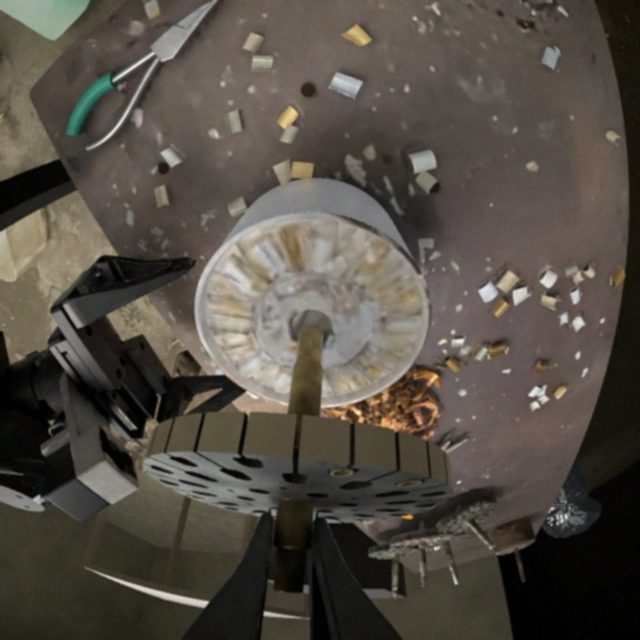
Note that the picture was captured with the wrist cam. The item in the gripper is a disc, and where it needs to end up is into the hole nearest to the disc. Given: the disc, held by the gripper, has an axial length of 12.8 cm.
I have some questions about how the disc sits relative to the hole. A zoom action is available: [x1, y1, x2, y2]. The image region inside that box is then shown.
[240, 290, 370, 420]
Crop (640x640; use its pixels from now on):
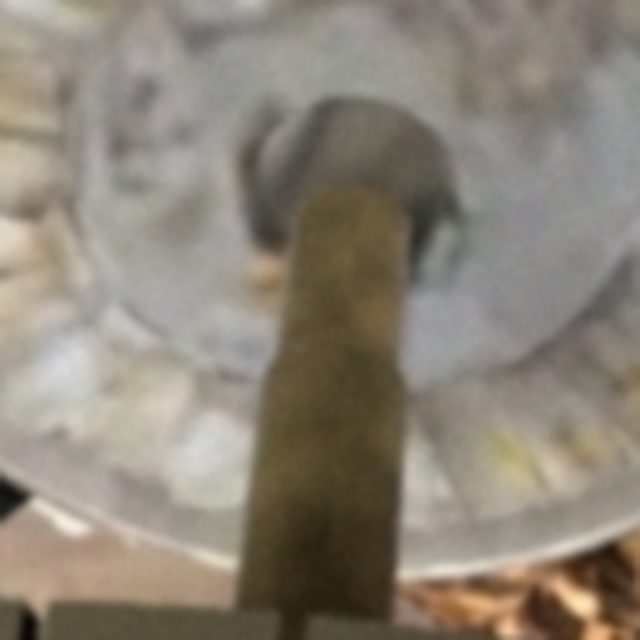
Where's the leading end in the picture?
(351, 223)
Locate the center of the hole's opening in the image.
(353, 193)
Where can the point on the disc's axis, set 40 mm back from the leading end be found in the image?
(321, 540)
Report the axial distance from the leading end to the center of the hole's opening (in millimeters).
2.1 mm
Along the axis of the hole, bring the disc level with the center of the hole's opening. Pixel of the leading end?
(351, 211)
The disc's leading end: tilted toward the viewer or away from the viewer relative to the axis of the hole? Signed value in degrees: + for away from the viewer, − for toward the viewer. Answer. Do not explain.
-12.6
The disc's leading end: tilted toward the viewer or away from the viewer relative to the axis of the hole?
Toward
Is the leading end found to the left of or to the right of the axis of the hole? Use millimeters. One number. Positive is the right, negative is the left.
-0.1
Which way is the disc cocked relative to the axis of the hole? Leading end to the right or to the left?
Right
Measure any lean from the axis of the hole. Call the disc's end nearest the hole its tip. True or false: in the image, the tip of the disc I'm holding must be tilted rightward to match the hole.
False
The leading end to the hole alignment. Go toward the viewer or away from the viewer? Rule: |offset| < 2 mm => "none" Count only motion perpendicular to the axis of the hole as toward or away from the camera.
Toward
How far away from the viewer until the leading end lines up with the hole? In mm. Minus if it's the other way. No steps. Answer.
-2.6
